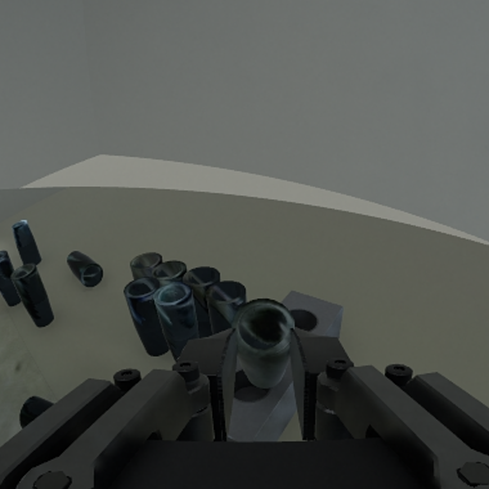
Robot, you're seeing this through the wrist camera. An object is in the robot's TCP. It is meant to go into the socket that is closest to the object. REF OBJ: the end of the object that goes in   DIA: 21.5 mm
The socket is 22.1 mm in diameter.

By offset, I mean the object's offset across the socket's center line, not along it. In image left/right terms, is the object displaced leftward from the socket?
No
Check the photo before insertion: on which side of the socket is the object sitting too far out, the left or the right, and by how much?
The right, 8.4 mm
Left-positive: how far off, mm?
-8.4 mm
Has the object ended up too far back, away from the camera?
Yes
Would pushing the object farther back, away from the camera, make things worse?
Yes
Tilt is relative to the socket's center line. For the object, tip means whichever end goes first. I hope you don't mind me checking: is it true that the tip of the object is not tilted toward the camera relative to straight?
Yes
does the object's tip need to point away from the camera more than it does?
no
